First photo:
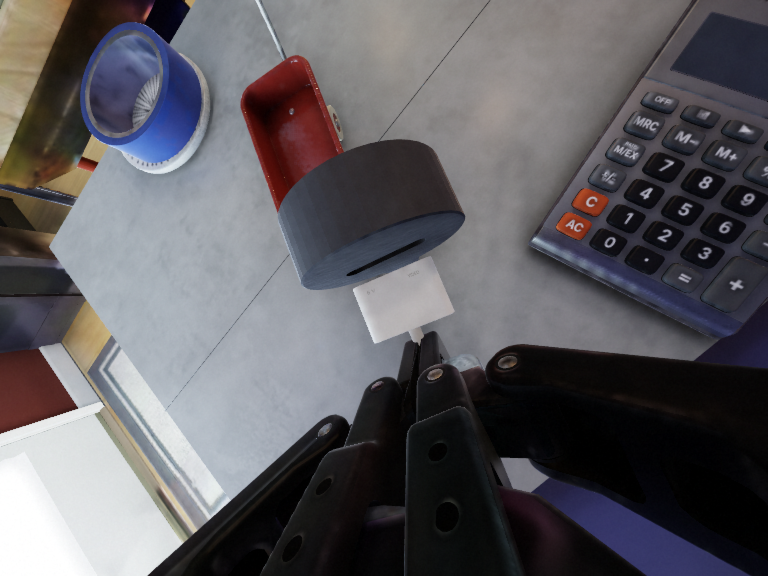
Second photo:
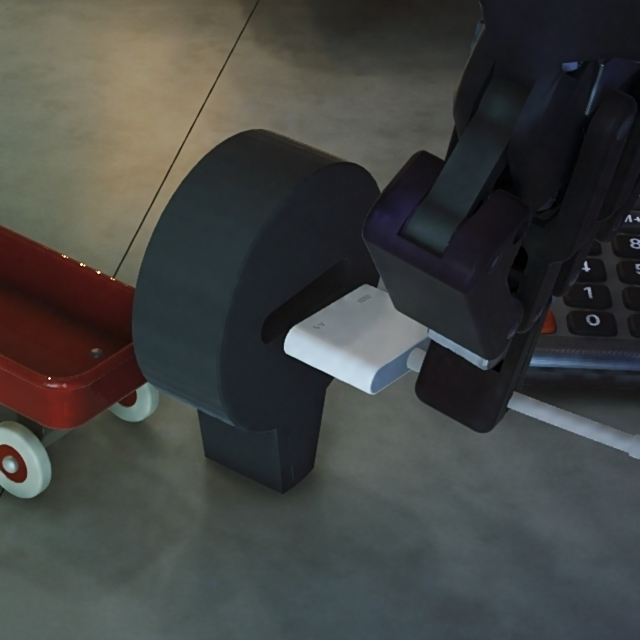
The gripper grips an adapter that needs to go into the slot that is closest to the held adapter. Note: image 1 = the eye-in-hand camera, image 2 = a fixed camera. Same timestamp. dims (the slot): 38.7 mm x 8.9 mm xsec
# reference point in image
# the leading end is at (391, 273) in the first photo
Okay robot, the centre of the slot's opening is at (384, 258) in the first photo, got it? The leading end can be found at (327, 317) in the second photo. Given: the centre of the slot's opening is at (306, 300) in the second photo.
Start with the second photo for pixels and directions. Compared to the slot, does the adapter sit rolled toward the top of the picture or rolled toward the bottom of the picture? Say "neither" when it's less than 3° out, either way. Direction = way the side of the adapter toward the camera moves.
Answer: up
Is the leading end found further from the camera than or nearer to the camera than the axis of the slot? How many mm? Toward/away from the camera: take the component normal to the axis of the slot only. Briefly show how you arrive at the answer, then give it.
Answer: The second photo: leading end at (327, 317), slot at (306, 300)
The first photo: leading end at (391, 273), slot at (384, 258)
Let g be the gap along the axis, d the offset away from the second photo's camera, and s the offset downward in the second photo
s ≈ 2.1 mm
In the second photo it looks 6.6 mm out along the axis: 0.88 g + 0.47 d = 6.6
In the first photo it looks 0.1 mm across the axis (right is positive): 0.88 d - 0.47 s = 0.1
Solving: g = 6.8 mm, d = 1.2 mm
=> 1.2 mm further
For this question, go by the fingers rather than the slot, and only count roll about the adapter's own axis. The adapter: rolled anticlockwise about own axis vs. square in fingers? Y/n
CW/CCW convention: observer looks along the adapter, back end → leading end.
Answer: no
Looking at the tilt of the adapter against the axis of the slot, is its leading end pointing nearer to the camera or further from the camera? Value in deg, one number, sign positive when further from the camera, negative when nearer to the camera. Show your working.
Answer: If it were straight, the adapter would be seen about 63° from end-on
It's seen about 64° from end-on
Its back end leans 64 - 63 = 1° further from the camera, so its leading end points nearer to the camera
=> -1
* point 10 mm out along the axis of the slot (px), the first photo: (393, 279)
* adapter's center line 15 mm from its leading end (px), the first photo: (404, 304)
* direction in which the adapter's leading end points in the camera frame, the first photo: [-0.38, -0.92, 0.08]
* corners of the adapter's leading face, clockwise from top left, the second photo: (286, 329), (370, 279), (366, 306), (282, 357)
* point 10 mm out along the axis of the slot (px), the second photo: (338, 313)
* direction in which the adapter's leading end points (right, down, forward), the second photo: [-0.81, -0.38, 0.45]
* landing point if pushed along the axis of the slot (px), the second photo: (305, 308)
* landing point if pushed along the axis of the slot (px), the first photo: (385, 259)
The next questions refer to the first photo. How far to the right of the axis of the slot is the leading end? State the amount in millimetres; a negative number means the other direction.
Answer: 0.1
